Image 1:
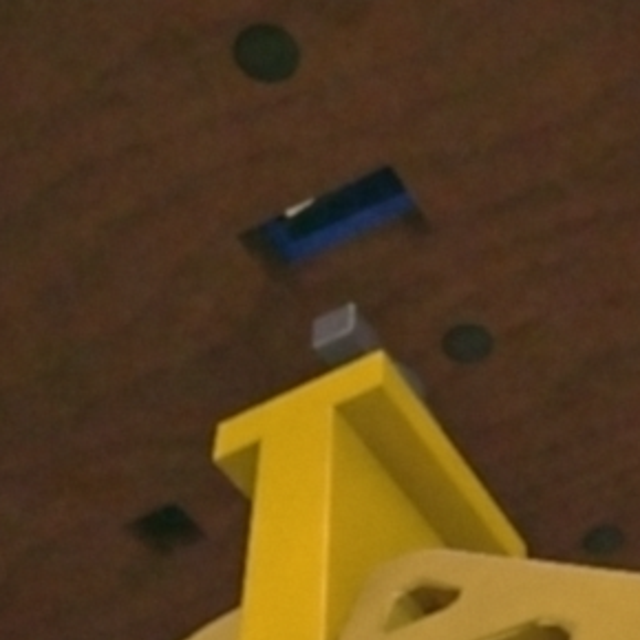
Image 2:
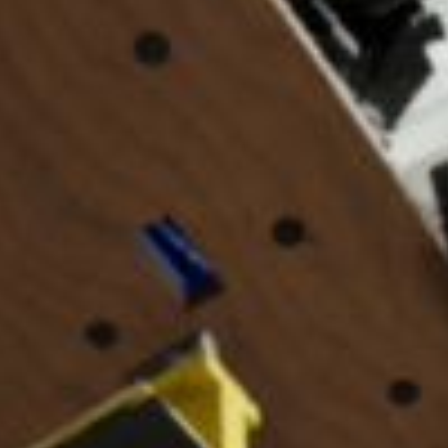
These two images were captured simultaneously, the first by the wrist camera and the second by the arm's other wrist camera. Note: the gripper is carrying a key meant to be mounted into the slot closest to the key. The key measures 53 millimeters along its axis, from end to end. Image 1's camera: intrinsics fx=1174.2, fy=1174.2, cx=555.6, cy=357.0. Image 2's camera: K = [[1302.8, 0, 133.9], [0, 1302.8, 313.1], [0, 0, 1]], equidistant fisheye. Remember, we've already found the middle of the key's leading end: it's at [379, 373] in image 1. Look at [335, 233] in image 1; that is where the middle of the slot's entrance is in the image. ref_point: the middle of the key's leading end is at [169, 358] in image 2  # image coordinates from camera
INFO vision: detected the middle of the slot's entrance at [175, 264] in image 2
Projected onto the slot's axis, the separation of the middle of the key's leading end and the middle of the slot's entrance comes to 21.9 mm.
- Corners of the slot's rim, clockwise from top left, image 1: [236, 236], [390, 165], [432, 230], [284, 296]
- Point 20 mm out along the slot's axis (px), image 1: [327, 362]
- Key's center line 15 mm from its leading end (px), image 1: [380, 490]
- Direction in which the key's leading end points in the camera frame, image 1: [-0.12, -0.60, 0.79]
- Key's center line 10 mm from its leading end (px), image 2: [167, 396]
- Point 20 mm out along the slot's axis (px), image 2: [165, 328]
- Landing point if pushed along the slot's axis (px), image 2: [180, 286]
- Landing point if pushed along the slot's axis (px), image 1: [380, 231]
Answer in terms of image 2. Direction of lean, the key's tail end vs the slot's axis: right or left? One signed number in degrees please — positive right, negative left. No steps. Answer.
4
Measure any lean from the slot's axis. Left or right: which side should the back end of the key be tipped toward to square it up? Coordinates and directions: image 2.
Left
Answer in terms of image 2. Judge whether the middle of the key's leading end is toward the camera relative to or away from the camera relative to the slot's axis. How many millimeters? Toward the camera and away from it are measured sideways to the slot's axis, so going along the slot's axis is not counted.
4.4 mm away
